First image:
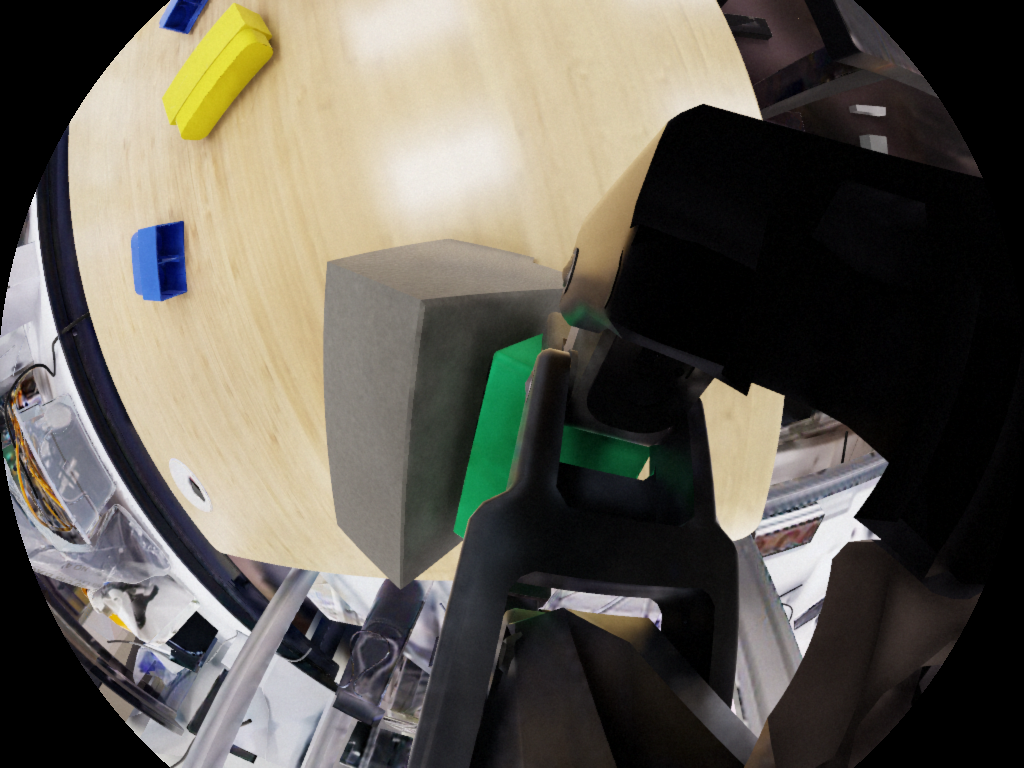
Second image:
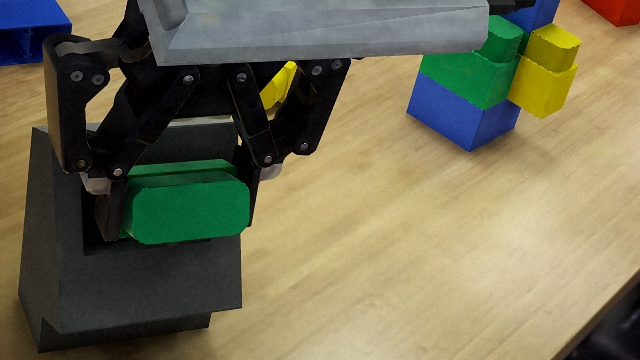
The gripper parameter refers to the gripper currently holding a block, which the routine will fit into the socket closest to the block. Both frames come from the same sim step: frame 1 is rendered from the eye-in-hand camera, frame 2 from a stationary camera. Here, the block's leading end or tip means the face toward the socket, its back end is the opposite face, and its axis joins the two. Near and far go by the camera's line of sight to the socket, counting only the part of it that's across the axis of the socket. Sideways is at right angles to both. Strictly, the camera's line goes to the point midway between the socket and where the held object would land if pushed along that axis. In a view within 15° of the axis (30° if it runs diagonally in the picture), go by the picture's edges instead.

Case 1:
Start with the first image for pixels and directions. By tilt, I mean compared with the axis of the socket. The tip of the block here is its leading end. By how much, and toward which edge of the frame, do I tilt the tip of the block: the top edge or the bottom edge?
2.0° toward the top edge

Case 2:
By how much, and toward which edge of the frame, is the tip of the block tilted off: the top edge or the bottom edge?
2.0° toward the bottom edge

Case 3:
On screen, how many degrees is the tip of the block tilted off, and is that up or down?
2.0°, down

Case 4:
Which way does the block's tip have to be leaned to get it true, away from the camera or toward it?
Away

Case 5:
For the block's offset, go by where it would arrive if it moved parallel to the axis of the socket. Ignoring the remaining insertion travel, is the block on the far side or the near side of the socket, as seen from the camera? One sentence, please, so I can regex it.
It is on the near side.
